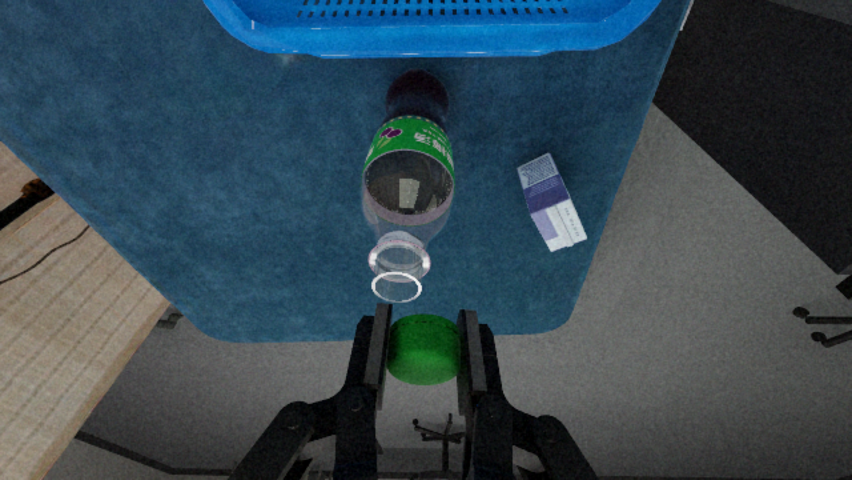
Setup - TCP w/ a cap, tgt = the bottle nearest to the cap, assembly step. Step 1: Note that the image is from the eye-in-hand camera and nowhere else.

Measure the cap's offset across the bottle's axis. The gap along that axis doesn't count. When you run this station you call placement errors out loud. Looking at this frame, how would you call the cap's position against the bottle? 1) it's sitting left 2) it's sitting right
2

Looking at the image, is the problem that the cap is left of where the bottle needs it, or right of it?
It's right of it.

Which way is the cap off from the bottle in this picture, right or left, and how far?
Right, 15 mm

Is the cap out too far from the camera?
No

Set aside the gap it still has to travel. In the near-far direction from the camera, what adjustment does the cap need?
Move it farther from the camera.
